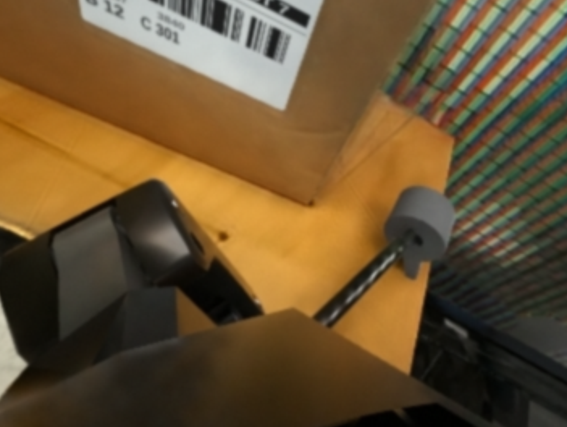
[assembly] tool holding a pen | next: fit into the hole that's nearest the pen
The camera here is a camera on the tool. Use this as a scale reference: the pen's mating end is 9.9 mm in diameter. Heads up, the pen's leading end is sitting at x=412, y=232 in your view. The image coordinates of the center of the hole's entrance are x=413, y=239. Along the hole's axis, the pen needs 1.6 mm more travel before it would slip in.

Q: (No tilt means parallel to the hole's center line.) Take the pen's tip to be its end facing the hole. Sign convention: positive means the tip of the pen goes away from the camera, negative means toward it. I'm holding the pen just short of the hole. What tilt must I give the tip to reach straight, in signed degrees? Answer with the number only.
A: -5
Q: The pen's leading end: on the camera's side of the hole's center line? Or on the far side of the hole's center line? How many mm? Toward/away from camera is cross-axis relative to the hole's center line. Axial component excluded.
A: camera's side, 8.1 mm
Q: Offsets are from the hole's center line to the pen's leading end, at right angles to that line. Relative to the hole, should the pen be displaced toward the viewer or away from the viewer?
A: Away from the viewer
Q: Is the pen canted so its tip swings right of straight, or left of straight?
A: Right
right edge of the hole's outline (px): x=422, y=244
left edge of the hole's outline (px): x=404, y=235
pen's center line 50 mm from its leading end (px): x=360, y=283
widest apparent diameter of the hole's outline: 20 px
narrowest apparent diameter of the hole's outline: 12 px
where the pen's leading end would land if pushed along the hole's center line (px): x=412, y=230
